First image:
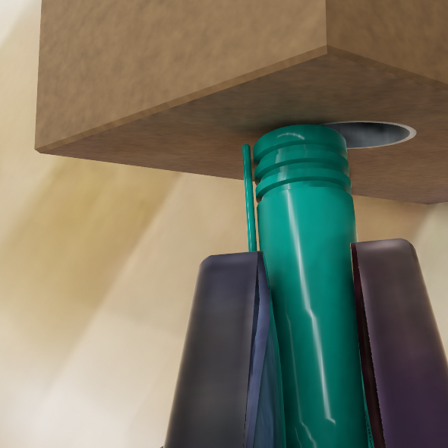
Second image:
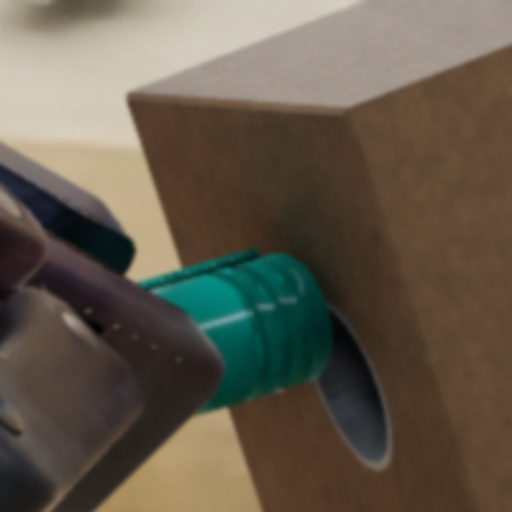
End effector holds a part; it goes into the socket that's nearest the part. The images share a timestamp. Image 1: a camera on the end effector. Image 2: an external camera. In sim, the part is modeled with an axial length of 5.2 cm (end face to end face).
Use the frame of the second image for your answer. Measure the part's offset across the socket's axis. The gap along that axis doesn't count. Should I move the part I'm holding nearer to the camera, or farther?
I should move it nearer.
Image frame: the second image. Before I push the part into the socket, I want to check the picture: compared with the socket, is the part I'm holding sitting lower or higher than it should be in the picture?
higher
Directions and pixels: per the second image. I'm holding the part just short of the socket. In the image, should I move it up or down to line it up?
down
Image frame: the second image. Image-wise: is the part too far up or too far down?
Too far up
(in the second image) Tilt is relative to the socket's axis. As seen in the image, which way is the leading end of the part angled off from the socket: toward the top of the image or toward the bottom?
bottom
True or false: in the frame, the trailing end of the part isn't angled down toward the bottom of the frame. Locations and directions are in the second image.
True
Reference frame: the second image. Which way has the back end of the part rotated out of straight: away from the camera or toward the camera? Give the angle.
Toward the camera, 13.3°
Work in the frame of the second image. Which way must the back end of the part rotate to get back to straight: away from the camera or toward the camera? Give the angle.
Away from the camera, 13.3°
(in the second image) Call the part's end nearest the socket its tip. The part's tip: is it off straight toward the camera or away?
Away, by 13.3°.
